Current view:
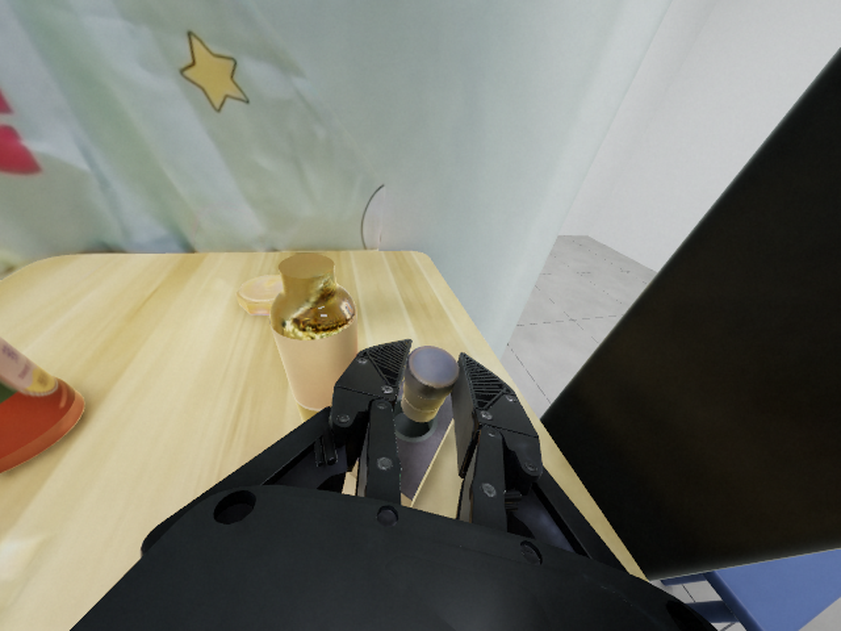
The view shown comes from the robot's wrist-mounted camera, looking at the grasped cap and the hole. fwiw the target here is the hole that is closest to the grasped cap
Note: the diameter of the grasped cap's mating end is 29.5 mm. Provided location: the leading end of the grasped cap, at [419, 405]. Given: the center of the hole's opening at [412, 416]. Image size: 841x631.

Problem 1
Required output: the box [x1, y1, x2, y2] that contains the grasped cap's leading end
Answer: [401, 389, 437, 422]
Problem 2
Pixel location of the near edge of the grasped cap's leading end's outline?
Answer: [416, 422]
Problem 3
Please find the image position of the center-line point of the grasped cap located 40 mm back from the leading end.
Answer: [431, 369]
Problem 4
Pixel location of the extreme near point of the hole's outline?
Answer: [407, 437]
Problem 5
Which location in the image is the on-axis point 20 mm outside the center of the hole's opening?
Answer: [415, 401]
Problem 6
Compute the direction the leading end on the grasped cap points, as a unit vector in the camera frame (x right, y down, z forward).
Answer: [-0.19, 0.77, 0.61]
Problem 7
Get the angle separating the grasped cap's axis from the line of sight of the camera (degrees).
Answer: 34°
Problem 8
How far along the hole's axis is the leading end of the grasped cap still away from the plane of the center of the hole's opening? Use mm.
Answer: 17 mm
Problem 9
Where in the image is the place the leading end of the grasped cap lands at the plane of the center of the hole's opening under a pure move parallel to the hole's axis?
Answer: [416, 417]
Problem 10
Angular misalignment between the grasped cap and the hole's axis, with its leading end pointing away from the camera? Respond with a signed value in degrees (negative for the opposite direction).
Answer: -1
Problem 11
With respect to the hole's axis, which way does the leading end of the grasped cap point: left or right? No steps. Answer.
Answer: left
